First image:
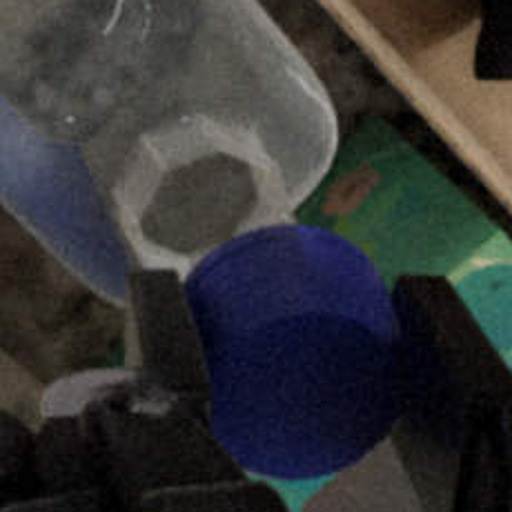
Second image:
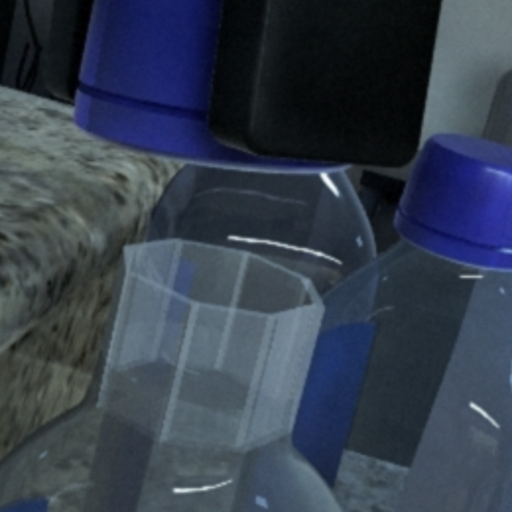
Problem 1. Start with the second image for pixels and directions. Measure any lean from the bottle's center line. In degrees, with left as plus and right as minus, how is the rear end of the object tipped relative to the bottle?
+6°
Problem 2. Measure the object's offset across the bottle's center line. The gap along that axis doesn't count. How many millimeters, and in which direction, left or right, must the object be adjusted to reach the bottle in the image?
4.0 mm, right
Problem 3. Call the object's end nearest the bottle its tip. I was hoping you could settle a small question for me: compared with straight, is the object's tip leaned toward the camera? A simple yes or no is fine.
Yes
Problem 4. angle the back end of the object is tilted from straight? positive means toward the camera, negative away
-3°
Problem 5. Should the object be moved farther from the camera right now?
Yes
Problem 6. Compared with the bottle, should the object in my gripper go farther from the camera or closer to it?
It should go farther from the camera.
